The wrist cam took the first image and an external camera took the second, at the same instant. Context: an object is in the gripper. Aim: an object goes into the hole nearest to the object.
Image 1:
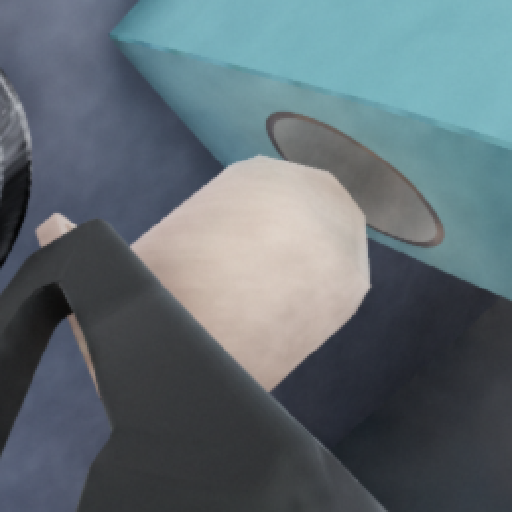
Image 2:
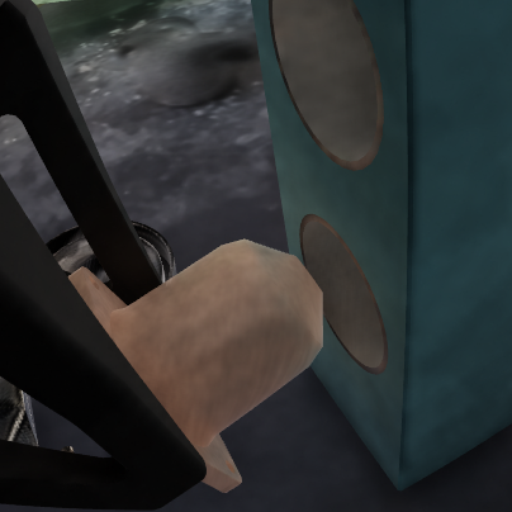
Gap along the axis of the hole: 4 mm
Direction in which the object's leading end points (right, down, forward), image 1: [0.76, -0.65, 0.05]
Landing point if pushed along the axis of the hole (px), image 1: (360, 173)
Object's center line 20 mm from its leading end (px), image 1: (250, 275)
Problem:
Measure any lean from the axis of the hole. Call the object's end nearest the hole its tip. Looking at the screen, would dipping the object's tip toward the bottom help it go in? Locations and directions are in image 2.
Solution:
Yes
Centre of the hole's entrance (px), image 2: (340, 295)
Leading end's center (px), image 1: (346, 194)
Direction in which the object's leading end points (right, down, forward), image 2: [0.81, -0.58, 0.10]
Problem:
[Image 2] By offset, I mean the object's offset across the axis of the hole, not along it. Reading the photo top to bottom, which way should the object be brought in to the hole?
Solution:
Toward the bottom
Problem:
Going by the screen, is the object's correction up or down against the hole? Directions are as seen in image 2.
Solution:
The correction is down on the screen.
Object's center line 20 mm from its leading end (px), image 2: (229, 330)
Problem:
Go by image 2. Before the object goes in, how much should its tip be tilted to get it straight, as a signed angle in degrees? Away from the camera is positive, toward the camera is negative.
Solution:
+15°
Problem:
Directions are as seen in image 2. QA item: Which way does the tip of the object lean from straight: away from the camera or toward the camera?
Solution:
The tip leans 15° toward the camera.
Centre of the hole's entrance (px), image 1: (352, 183)
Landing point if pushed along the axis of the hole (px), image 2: (327, 266)
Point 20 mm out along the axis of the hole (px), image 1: (284, 279)
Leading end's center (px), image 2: (309, 274)
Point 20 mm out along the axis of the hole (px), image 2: (252, 335)
